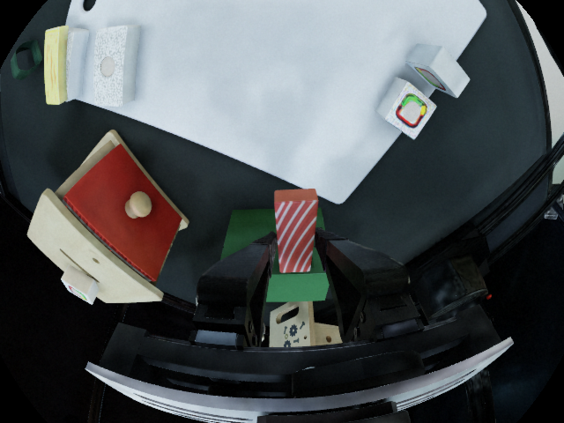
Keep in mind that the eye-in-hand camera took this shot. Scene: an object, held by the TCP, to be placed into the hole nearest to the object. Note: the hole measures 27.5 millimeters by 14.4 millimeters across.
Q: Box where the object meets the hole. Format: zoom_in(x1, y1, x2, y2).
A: zoom_in(210, 190, 390, 370)
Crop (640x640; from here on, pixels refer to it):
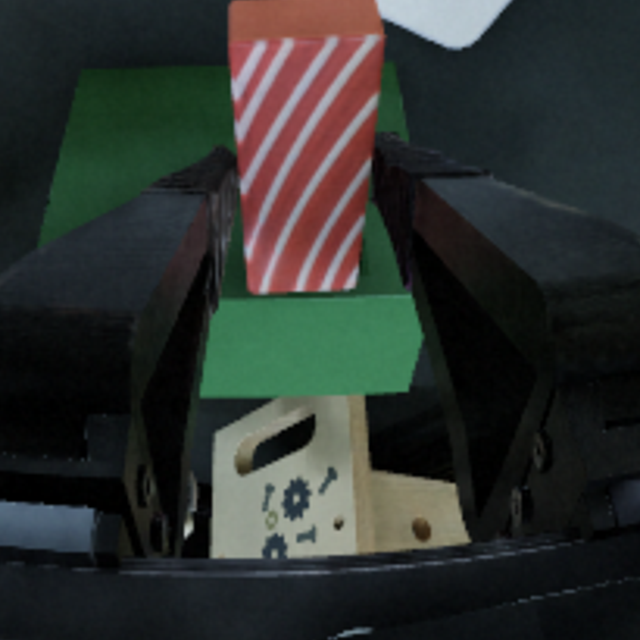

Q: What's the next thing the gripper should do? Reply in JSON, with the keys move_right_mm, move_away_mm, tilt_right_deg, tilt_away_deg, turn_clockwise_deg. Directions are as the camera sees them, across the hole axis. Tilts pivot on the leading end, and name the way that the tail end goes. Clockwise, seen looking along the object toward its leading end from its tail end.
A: {"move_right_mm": 2.6, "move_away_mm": 12.9, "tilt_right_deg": 0, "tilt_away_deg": 2, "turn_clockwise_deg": 2}

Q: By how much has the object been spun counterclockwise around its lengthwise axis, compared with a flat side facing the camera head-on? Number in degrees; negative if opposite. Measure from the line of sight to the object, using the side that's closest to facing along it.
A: 4.0
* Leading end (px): (301, 272)
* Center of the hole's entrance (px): (312, 254)
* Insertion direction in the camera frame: [0.04, 0.75, 0.67]
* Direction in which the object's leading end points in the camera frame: [0.04, 0.72, 0.69]
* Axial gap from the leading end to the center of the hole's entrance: 11 mm
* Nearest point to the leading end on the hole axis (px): (312, 227)
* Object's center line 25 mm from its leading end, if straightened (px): (301, 204)
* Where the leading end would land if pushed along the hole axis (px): (300, 297)
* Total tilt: 1.8 degrees
